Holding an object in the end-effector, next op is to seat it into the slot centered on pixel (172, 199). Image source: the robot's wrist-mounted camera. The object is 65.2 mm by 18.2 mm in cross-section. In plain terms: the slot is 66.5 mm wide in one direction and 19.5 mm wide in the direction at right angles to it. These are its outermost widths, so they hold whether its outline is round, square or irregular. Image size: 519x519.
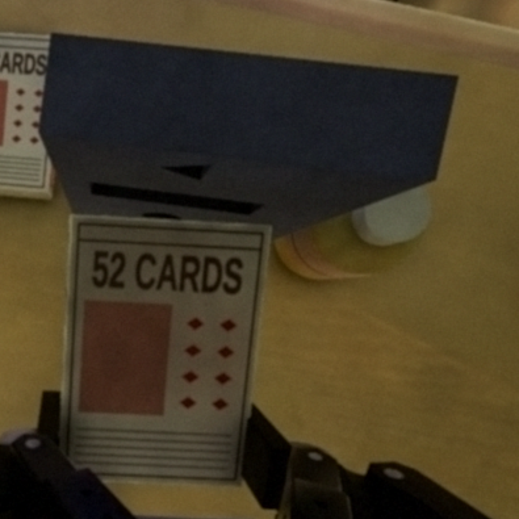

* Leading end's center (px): (165,222)
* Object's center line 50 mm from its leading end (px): (154,366)
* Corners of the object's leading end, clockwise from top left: (69,213), (273,224), (249,230), (69,220)
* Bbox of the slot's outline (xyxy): [89, 181, 266, 215]
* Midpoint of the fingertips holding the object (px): (142,413)
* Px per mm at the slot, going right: 2.5
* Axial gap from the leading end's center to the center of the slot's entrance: 14.6 mm
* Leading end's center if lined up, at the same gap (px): (166,236)

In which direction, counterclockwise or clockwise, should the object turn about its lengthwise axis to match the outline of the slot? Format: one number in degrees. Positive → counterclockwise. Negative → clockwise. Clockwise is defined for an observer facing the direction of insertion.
5

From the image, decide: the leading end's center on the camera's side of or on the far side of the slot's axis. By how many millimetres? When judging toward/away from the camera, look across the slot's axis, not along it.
Camera's side, 27.6 mm

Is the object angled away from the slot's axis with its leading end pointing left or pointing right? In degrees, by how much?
Left, 5°

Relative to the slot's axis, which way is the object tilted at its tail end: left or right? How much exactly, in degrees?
Right, 5°

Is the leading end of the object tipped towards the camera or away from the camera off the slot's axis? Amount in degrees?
Towards, 4°

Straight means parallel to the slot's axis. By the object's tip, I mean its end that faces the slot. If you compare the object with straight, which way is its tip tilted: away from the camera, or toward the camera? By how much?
Toward the camera, 4 degrees
